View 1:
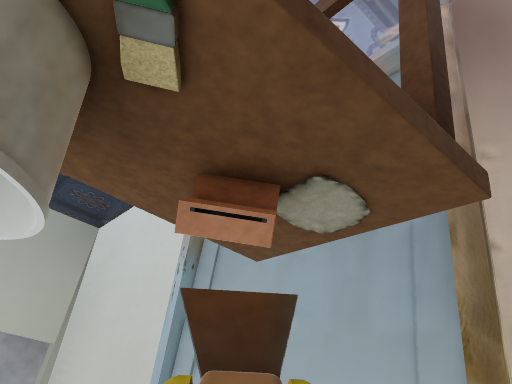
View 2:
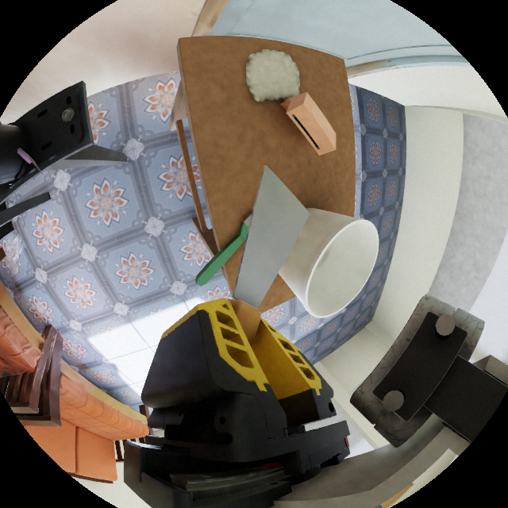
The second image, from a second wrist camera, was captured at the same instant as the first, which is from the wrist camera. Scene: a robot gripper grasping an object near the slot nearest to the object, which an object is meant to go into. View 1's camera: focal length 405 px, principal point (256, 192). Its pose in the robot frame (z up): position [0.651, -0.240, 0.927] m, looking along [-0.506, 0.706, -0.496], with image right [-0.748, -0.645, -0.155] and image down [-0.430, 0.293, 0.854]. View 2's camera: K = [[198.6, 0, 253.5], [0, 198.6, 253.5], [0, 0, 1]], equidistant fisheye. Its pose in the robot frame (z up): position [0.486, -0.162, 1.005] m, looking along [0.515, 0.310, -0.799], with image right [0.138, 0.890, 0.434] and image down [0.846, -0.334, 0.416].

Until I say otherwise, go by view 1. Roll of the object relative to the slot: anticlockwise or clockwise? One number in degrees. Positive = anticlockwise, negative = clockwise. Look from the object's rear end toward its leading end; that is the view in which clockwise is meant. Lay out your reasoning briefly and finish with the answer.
Across its leading end, its midline runs from (180, 289) to (297, 296)
Matched to the slot, that would run from (181, 284) to (296, 300)
So it's rolled about 4° anticlockwise
So: 4

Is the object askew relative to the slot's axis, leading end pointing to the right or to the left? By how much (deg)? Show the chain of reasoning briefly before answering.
Leading end at (239, 292)
50 mm back along its center line: (239, 328)
If it were straight, that would be at (226, 326)
The difference has a component of 12.5 px to the right
At about 2.47 px/mm, that's 12.5 / 2.47 = 5.1 mm
Its rear end leans asin(5.1 / 50) = 6° that way, so its leading end points to the left
So: 6° left

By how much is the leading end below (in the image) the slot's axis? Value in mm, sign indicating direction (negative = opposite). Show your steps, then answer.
Leading end at (239, 292), slot at (228, 214)
Gap along the axis ≈ 158.8 mm
Pushed straight in, it lands at (257, 244)
Its miss has a component of 29.7 px toward the bottom of the picture
Scale that way ≈ 1.09 px/mm
Offset = 29.7 / 1.09 = 27.2 mm
So: 27.2
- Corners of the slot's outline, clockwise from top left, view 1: (194, 207), (262, 218), (261, 222), (194, 211)
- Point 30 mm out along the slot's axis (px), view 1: (223, 217)
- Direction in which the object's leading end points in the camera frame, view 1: [-0.04, -0.04, 1.00]
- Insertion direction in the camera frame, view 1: [0.06, -0.03, 1.00]
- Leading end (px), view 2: (289, 190)
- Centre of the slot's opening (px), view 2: (306, 132)
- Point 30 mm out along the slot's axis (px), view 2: (304, 143)
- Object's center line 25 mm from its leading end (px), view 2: (281, 212)
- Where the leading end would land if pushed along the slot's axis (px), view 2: (308, 110)

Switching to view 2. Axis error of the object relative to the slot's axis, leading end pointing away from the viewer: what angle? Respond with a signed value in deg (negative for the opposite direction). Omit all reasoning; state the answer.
4

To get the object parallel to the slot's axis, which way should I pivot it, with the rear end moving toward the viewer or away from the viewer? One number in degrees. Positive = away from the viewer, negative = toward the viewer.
4
